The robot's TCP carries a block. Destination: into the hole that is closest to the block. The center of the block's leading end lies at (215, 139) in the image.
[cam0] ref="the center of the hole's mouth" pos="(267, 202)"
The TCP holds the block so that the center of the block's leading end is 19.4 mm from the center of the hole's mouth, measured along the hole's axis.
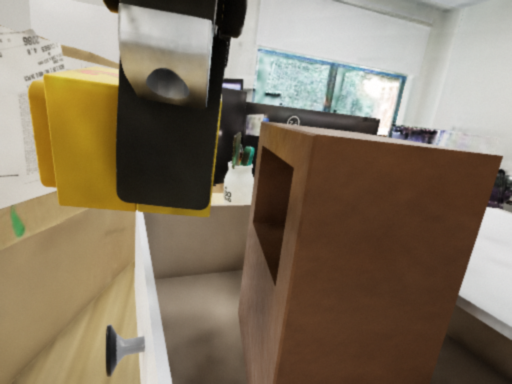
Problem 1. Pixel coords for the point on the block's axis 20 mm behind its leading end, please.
(151, 131)

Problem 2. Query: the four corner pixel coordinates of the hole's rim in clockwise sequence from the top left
(262, 145), (294, 167), (275, 287), (252, 223)

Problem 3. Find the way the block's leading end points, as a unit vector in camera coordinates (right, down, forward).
[0.98, 0.10, 0.17]

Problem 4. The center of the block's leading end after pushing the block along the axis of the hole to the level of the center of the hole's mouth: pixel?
(274, 145)

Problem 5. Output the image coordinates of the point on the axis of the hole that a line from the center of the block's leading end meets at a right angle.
(210, 198)

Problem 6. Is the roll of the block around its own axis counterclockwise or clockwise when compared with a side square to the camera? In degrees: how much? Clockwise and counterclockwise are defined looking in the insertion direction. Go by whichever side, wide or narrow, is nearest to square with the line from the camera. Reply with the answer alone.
15 degrees clockwise

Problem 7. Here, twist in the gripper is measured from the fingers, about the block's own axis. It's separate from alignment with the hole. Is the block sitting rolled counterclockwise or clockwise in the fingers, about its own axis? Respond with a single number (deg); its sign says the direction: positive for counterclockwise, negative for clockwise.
-9

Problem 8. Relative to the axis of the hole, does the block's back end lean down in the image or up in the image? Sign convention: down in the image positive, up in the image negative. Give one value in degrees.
-1

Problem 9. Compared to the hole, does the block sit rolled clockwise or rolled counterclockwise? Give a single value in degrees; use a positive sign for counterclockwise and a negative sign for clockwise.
-10

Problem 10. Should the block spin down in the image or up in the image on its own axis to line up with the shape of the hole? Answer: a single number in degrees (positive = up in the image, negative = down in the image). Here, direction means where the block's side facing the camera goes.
10
